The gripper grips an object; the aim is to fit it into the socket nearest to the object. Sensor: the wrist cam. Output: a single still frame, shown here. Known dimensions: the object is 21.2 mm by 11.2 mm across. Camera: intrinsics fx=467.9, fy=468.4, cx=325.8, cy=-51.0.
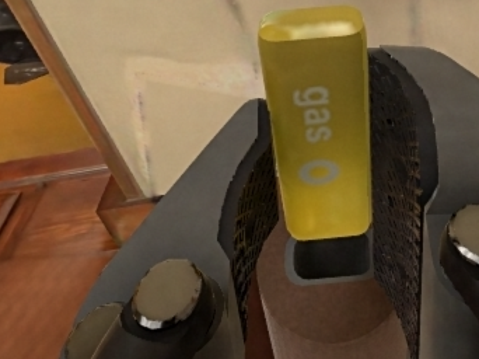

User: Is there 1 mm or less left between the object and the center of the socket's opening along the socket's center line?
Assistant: No
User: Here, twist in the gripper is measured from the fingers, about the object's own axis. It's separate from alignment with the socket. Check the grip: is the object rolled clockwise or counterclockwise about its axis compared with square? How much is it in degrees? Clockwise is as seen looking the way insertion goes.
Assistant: 0 deg
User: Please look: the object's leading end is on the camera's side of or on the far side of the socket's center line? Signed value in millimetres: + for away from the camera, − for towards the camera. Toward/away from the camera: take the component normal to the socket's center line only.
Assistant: -6.6
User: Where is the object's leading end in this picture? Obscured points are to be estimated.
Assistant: (329, 220)
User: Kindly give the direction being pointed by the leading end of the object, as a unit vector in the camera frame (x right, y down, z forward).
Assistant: [0.06, 0.89, 0.44]
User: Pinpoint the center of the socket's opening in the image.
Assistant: (332, 254)
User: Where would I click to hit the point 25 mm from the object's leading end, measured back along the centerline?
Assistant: (322, 150)
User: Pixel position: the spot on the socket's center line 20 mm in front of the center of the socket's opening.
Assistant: (328, 209)
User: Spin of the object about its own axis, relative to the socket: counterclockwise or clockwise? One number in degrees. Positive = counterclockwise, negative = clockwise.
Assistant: 0
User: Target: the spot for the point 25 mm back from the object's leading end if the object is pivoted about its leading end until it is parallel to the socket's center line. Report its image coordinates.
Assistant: (322, 151)
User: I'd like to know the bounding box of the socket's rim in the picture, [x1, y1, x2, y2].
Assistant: [293, 230, 371, 279]
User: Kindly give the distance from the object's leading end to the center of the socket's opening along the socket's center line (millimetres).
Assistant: 25.6
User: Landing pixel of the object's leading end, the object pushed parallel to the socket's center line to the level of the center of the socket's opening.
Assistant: (334, 278)
